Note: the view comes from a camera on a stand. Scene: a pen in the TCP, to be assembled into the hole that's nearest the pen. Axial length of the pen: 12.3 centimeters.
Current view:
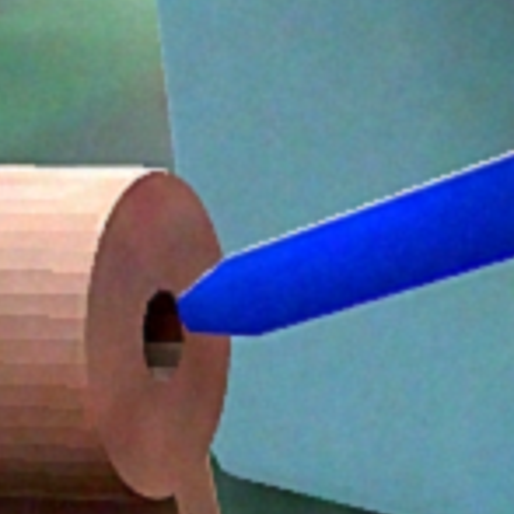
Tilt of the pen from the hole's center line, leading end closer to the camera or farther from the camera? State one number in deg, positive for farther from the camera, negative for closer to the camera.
4
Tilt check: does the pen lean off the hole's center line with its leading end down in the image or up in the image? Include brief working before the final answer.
Leading end at [188, 314]
20 mm back along its center line: [411, 239]
If it were straight, that would be at [428, 320]
The difference has a component of 79.8 px up in the image
At about 12.98 px/mm, that's 79.8 / 12.98 = 6.1 mm
Its back end leans asin(6.1 / 20) = 18° that way, so its leading end points down in the image
So: Down
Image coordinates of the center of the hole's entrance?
[163, 335]
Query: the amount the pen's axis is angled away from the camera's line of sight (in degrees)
63°
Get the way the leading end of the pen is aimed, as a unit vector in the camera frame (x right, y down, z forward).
[-0.92, 0.27, 0.27]
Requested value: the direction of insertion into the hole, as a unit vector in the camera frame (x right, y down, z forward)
[-0.98, -0.04, 0.21]
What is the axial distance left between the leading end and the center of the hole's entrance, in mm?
3.1 mm
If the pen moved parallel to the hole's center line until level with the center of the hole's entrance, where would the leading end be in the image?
[151, 313]
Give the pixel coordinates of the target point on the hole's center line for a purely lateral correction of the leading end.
[199, 336]
